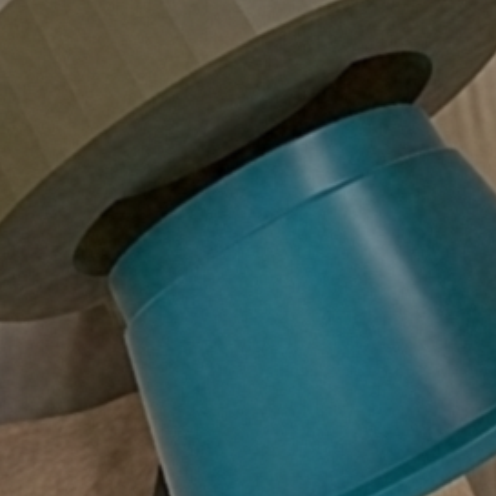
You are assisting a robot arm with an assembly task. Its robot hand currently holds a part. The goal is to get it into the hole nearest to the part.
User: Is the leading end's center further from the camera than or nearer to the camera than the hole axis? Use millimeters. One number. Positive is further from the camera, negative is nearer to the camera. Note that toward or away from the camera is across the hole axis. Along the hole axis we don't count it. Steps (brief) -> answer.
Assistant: Leading end at (270, 205), hole at (258, 174)
Gap along the axis ≈ 4.5 mm
Pushed straight in, it lands at (256, 181)
Its miss has a component of 4.8 px further from the camera
Scale that way ≈ 1.51 px/mm
Offset = 4.8 / 1.51 = 3.2 mm
=> 3.2
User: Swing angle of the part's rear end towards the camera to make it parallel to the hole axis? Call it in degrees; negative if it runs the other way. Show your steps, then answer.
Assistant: If it were straight, the part would be seen about 79° from end-on
It's seen about 78° from end-on
Its rear end leans 79 - 78 = 1° nearer to the camera, so its leading end points further from the camera
=> -1
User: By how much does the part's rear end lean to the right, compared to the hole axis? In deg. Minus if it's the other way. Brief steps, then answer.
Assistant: Leading end at (270, 205)
30 mm back along its center line: (366, 380)
If it were straight, that would be at (369, 379)
The difference has a component of 3.1 px to the left
At about 6.81 px/mm, that's 3.1 / 6.81 = 0.5 mm
Its rear end leans asin(0.5 / 30) = 1° that way, so its leading end points to the right
=> -1
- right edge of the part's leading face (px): (424, 118)
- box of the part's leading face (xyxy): [107, 103, 424, 292]
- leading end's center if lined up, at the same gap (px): (273, 199)
